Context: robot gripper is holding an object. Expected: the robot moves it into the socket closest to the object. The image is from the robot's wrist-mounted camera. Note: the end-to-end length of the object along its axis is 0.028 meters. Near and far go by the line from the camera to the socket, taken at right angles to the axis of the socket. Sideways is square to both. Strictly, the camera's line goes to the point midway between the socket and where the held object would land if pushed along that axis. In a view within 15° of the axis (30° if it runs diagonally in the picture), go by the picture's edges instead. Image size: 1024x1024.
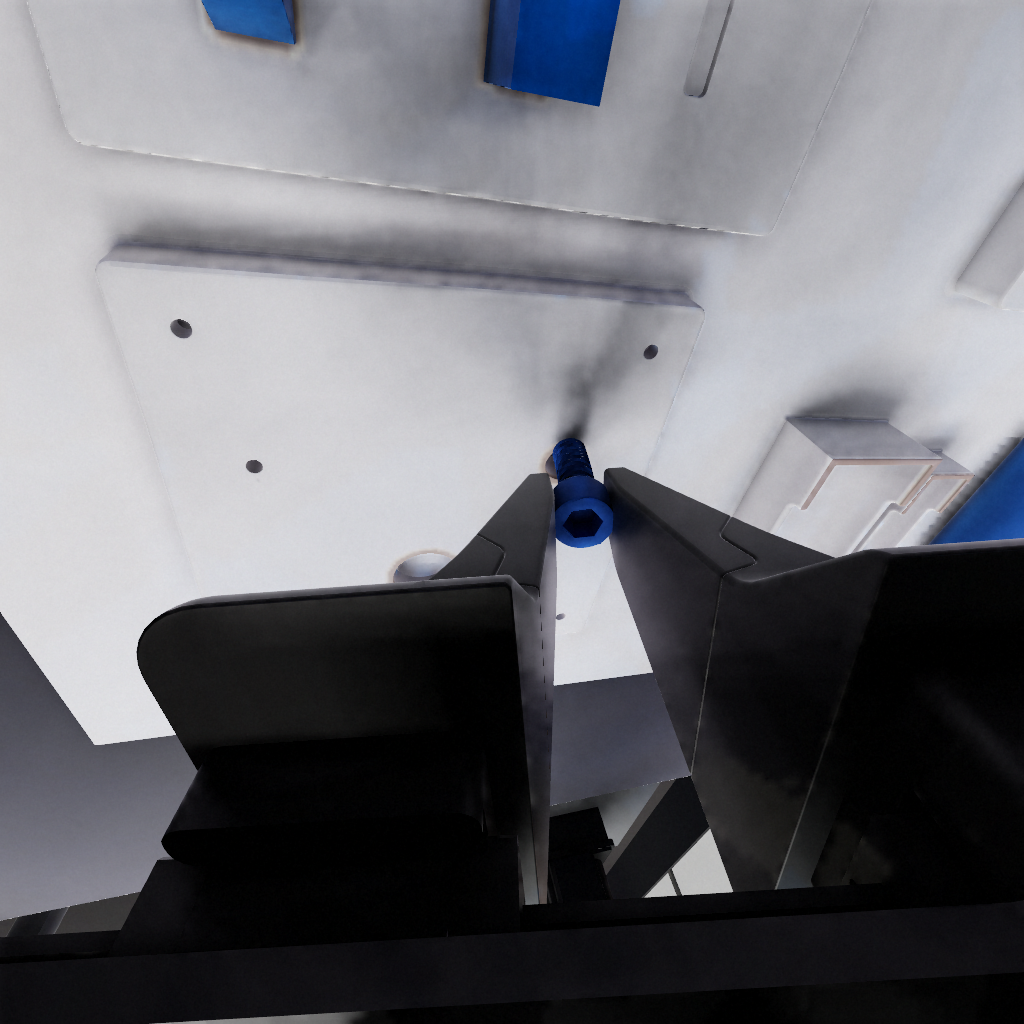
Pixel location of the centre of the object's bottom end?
(569, 451)

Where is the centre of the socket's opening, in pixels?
(562, 464)

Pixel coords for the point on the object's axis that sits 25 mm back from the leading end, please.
(581, 514)

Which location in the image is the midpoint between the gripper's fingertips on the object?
(570, 495)

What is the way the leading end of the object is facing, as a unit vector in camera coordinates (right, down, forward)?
[-0.01, -0.59, 0.81]

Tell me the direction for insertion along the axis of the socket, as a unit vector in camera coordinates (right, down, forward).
[-0.23, -0.65, 0.72]

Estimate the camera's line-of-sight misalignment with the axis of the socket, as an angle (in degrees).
41°

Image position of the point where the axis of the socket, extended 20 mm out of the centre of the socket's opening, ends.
(590, 517)

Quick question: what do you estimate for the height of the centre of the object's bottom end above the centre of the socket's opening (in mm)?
2.2 mm

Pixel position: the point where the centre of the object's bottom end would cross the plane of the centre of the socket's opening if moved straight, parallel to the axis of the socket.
(566, 446)

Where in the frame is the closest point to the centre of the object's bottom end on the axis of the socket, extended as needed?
(565, 469)

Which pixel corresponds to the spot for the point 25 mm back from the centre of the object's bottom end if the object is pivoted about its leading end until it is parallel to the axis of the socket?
(607, 522)

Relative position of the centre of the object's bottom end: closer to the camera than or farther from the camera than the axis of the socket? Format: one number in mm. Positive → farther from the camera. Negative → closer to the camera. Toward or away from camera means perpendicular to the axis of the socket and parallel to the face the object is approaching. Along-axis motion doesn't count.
-4.4

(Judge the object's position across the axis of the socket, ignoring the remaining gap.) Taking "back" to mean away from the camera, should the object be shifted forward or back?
back

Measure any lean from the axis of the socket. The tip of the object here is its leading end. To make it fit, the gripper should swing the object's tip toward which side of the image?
Left

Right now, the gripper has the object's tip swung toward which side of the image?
Right

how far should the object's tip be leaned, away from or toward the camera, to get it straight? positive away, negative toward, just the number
-11°

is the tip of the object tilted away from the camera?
yes

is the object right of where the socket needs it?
yes

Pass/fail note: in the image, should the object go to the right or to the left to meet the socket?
To the left
